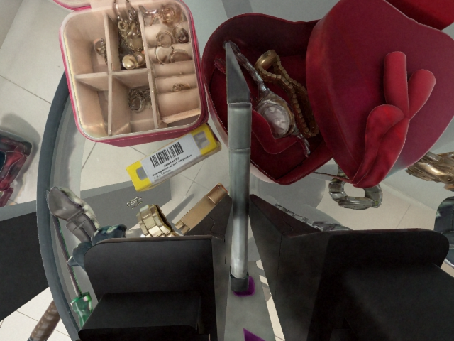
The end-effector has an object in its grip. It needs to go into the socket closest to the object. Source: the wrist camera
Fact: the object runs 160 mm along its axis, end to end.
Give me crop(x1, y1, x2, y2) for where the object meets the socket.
crop(190, 220, 290, 320)
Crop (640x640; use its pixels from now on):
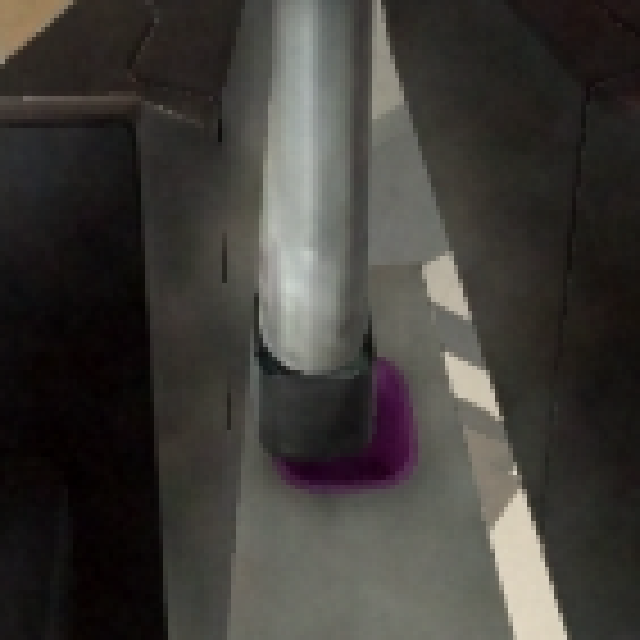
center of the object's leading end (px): (312,409)
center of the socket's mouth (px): (341,419)
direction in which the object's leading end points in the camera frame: [0.02, 0.94, 0.33]
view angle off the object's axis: 36°
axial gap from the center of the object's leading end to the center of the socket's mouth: 2 mm
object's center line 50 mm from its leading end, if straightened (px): (303,83)
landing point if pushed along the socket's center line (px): (312,419)

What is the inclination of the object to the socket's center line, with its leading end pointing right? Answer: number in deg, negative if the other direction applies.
-1

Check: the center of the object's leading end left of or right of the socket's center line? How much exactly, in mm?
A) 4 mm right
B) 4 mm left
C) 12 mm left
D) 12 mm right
B

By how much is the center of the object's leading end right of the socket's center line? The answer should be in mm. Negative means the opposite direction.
-4
